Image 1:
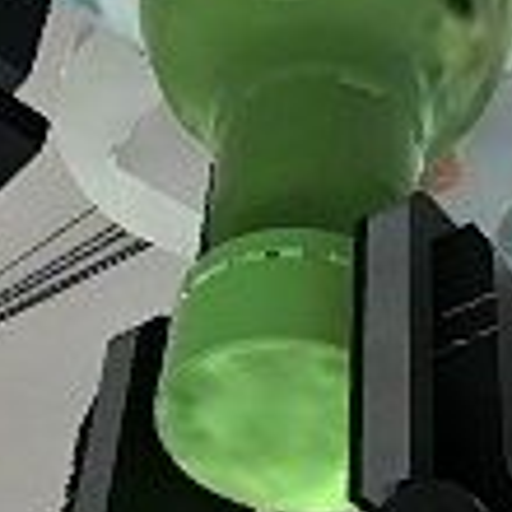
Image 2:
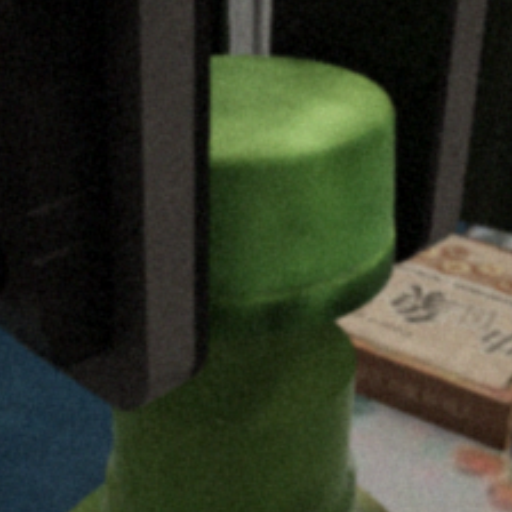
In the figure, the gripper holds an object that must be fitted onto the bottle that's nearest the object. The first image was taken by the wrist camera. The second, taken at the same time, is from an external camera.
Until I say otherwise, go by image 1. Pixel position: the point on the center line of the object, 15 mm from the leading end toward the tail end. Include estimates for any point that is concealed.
(291, 425)

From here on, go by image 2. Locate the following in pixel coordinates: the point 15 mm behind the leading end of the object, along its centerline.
(234, 116)

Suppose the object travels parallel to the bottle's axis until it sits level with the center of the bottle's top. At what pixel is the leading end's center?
(236, 363)

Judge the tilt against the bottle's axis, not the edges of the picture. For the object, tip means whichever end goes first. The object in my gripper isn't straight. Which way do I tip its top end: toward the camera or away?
Toward the camera.

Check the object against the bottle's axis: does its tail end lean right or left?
left

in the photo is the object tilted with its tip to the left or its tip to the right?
right

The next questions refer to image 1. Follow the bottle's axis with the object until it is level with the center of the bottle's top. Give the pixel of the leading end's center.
(310, 250)

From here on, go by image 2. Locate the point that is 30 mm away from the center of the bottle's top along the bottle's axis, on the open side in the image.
(239, 79)

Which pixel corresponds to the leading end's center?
(238, 261)

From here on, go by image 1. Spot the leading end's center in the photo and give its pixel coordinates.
(304, 325)

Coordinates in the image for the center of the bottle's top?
(311, 239)

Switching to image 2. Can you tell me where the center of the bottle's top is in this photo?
(235, 352)

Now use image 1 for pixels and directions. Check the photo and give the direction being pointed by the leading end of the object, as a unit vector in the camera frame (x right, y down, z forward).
[0.14, -0.75, 0.65]

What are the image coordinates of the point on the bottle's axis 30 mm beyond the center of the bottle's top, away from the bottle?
(294, 443)

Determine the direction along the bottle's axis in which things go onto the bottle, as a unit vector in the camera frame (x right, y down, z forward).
[0.10, -0.78, 0.61]

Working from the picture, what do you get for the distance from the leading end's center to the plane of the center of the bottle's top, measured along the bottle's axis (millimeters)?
11.8 mm

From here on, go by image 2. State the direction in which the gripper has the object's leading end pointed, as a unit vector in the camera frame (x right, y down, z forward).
[-0.01, 0.92, 0.39]

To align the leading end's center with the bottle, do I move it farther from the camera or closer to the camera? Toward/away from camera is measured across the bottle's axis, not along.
farther

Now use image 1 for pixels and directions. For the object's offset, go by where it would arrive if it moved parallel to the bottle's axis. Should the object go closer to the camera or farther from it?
Closer
